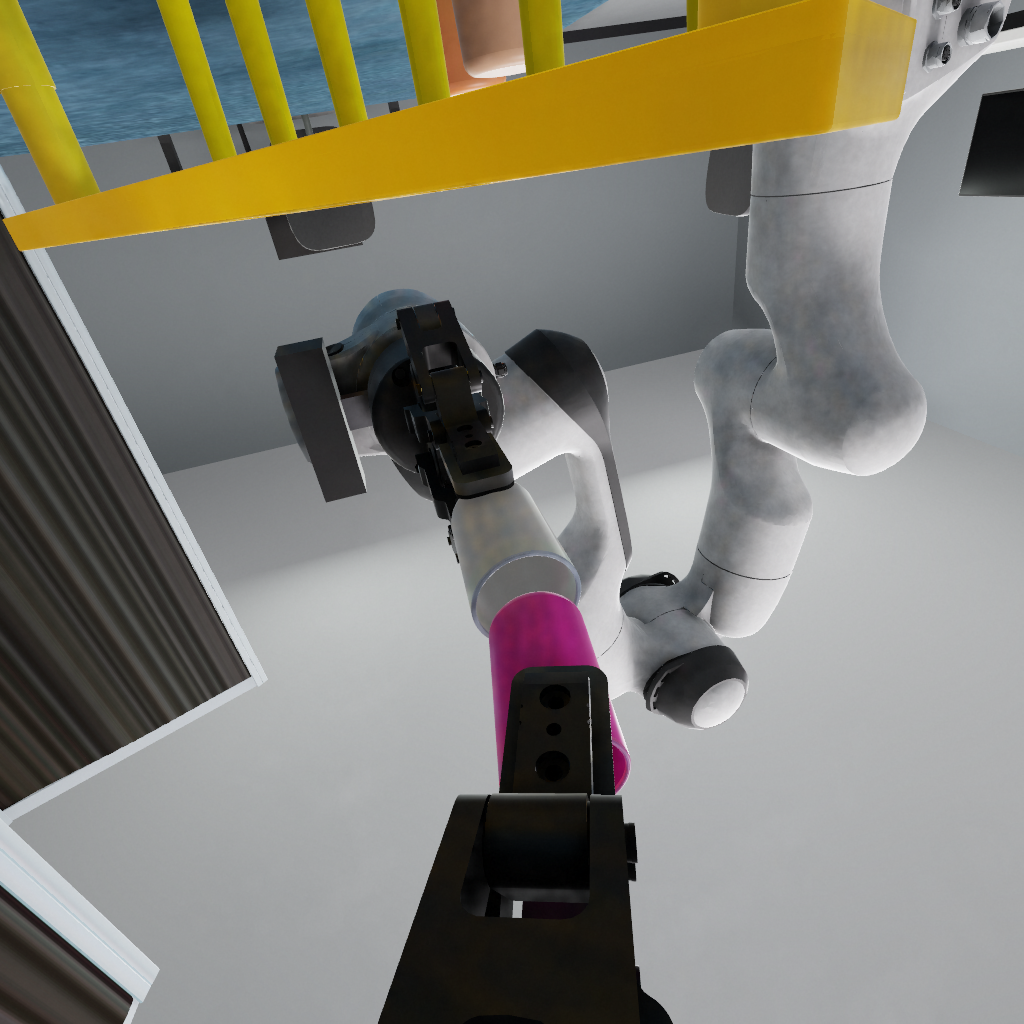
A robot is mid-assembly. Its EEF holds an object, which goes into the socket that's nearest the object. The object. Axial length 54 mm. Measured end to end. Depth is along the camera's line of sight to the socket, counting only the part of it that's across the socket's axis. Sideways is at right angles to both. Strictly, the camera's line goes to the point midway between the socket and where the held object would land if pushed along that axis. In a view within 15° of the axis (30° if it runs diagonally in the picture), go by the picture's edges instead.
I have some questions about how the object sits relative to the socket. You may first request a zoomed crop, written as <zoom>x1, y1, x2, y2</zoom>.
<zoom>410, 510, 640, 740</zoom>
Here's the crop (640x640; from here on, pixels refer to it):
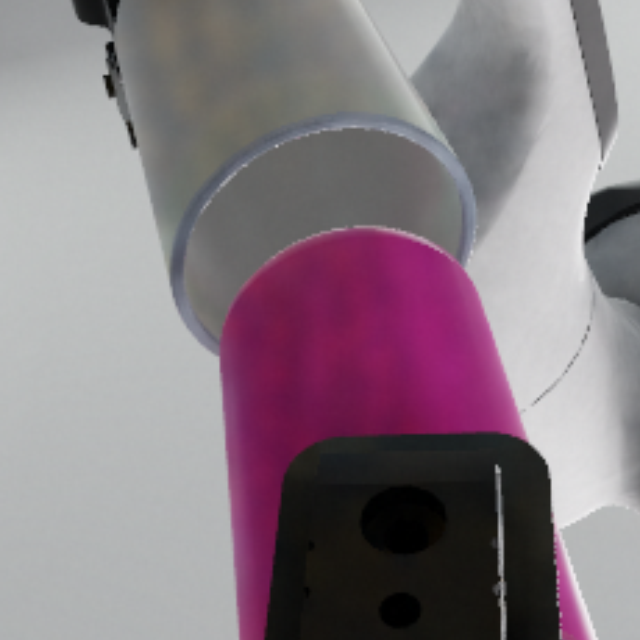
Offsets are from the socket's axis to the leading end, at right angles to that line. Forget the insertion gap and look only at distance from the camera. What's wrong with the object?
Too far from the camera.
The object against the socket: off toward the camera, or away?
away
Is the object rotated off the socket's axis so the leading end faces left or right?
right
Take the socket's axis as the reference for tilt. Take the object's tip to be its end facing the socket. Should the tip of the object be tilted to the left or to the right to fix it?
The tip should be tilted to the left.
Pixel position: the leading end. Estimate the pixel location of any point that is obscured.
(346, 314)
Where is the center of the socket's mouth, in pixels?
(327, 253)
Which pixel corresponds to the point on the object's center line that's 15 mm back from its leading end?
(372, 409)
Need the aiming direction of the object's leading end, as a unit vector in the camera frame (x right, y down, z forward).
[-0.15, -0.51, 0.85]
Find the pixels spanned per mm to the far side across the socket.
6.8
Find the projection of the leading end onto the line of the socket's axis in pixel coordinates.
(336, 270)
